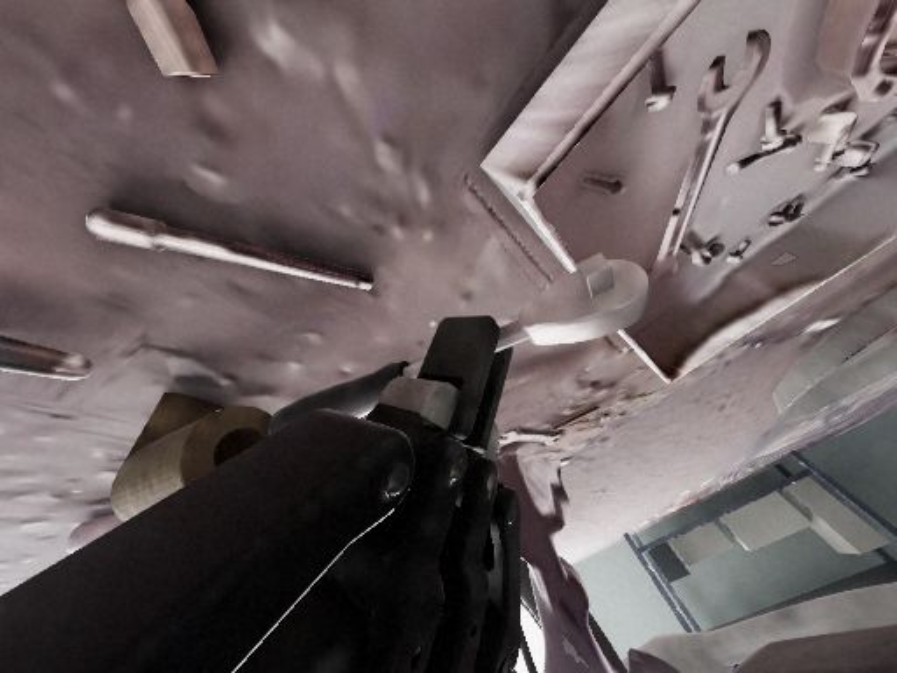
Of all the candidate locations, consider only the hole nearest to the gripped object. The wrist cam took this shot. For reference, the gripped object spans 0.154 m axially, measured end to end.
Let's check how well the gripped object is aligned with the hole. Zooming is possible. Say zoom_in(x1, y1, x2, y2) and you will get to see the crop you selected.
zoom_in(140, 290, 400, 550)
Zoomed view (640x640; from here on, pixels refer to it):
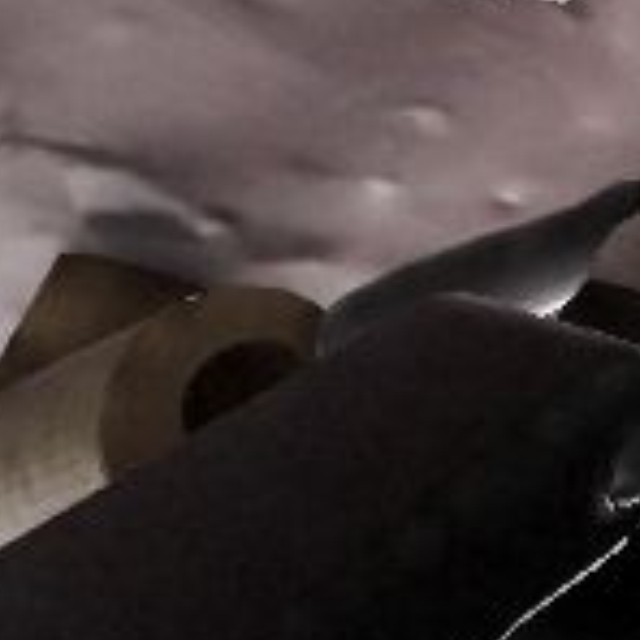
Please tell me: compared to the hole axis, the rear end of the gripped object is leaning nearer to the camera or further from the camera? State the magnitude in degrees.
0 degrees
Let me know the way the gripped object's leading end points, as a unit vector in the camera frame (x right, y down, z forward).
[-0.86, 0.38, 0.34]
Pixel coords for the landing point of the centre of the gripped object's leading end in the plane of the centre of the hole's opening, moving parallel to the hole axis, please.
[289, 366]
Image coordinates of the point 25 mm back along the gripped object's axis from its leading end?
[432, 307]
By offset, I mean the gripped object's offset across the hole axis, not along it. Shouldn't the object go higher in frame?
No
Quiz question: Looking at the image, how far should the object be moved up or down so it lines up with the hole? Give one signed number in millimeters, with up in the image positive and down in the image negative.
-3.6 mm
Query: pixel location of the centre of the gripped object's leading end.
[340, 345]
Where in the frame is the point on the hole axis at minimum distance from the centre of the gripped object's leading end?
[304, 380]
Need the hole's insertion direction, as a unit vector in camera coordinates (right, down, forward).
[-0.86, 0.38, 0.34]
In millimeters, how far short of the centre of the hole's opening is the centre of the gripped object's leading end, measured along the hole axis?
15.4 mm
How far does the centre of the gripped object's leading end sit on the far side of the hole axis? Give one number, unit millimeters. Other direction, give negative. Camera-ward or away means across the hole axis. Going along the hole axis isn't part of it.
8.0
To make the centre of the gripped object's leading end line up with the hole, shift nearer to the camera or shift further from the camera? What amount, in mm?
8.0 mm nearer
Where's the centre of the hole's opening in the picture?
[251, 401]
